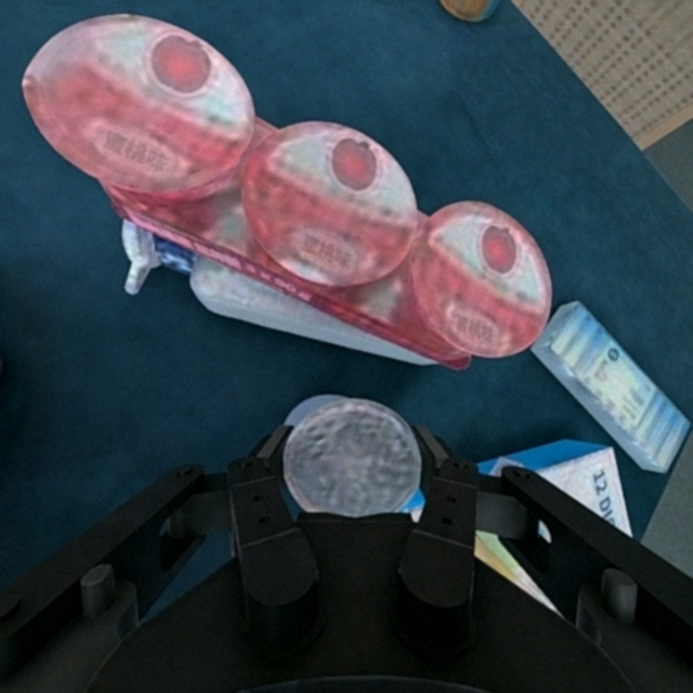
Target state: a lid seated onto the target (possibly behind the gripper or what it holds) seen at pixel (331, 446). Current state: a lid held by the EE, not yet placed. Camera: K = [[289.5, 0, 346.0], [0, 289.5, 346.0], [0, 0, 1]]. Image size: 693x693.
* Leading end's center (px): (351, 460)
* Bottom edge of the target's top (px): (330, 501)
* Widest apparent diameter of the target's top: 107 px
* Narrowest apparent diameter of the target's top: 99 px
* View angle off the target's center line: 15°
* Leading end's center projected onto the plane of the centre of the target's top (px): (335, 445)
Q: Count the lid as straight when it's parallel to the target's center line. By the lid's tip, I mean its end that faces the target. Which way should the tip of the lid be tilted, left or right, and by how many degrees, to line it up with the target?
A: Left, 13 degrees
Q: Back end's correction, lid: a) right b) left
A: a
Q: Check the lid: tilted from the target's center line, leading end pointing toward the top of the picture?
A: Yes
